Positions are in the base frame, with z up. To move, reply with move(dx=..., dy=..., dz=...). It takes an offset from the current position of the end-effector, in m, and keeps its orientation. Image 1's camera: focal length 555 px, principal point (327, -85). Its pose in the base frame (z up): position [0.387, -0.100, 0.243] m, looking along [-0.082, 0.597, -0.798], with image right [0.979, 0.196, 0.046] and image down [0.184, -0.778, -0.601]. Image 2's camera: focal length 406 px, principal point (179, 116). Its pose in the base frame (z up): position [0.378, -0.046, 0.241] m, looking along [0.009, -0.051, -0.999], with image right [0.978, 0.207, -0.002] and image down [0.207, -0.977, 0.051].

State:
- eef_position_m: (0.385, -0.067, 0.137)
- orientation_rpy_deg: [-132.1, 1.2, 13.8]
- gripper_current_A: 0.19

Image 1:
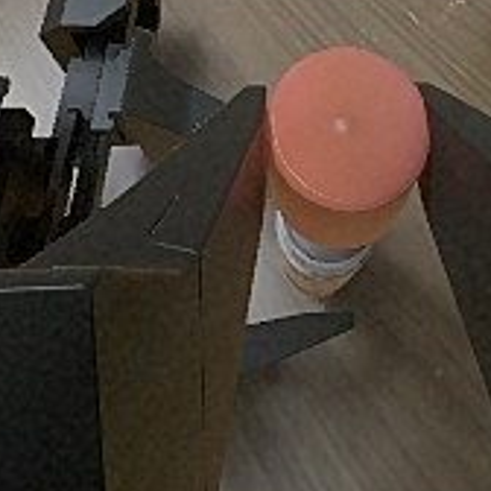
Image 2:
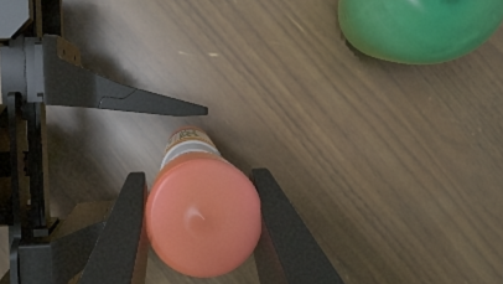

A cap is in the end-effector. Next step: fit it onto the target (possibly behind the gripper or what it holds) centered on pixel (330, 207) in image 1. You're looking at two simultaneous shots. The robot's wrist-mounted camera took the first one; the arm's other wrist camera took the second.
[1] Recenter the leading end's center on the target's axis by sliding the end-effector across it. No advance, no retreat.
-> move(dx=0.000, dy=-0.002, dz=0.000)

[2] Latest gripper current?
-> 0.19 A

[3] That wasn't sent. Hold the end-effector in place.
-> move(dx=0.000, dy=0.000, dz=0.000)
